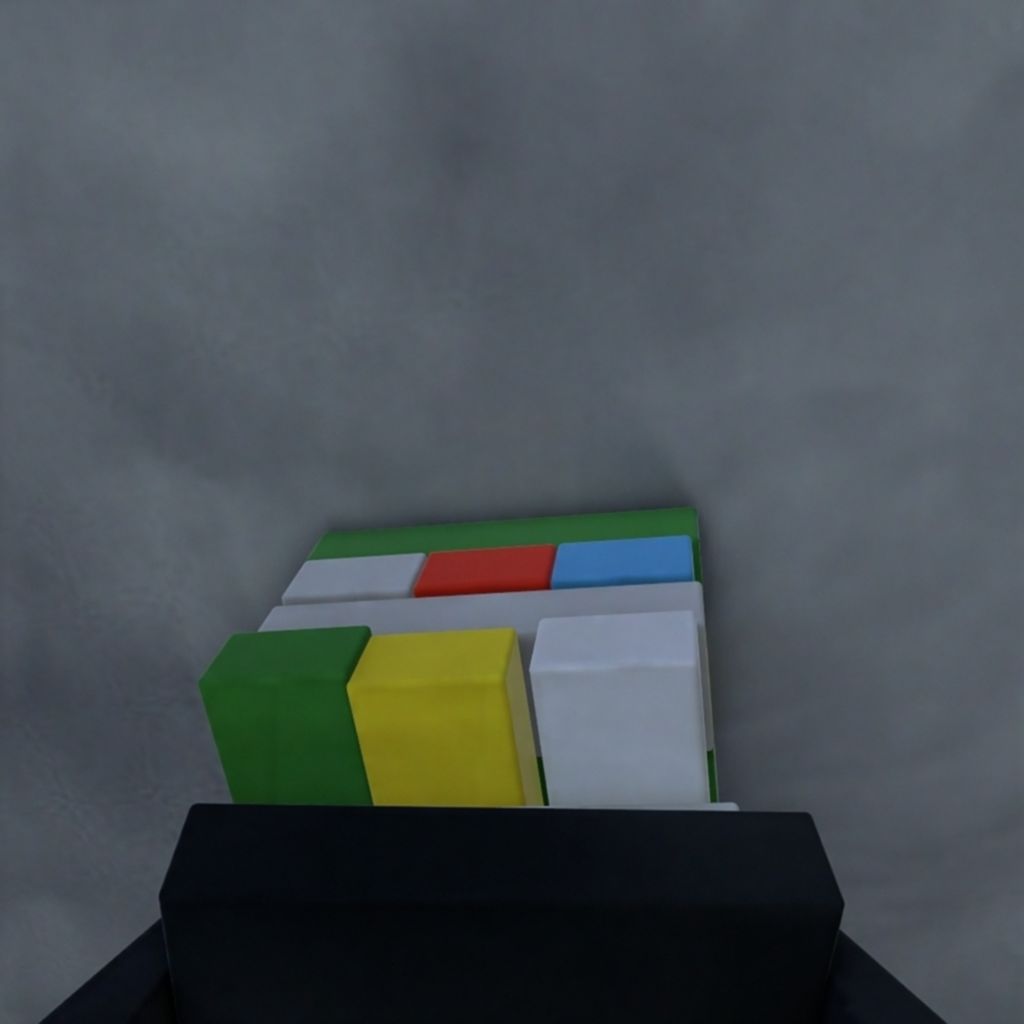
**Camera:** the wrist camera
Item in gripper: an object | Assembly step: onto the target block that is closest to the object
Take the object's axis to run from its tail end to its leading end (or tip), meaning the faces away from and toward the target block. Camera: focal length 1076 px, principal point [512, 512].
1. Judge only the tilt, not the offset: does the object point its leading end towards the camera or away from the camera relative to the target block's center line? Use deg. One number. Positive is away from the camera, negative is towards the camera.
-1
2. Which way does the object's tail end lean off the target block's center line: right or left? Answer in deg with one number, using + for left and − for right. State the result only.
-9
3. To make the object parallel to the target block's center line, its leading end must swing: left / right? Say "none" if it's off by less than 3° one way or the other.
Right
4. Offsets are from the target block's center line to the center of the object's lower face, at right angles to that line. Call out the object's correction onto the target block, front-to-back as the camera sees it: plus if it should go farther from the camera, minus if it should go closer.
+2 mm
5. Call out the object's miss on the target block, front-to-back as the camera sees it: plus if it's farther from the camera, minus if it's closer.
-2 mm
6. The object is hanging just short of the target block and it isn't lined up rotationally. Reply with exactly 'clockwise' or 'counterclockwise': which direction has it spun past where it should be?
clockwise
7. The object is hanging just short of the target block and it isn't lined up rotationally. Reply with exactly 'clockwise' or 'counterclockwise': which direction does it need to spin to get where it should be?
counterclockwise
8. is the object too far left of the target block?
no
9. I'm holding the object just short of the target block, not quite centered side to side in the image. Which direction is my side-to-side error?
Rightward.
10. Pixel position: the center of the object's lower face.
[500, 877]
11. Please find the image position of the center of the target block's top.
[435, 745]
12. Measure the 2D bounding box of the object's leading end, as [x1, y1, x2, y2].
[190, 799, 812, 947]
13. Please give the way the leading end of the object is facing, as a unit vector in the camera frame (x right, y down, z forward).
[-0.02, -0.45, 0.89]
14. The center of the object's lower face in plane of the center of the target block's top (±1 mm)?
No
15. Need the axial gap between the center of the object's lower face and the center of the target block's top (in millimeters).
18 mm
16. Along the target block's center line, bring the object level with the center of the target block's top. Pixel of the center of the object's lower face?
[525, 751]
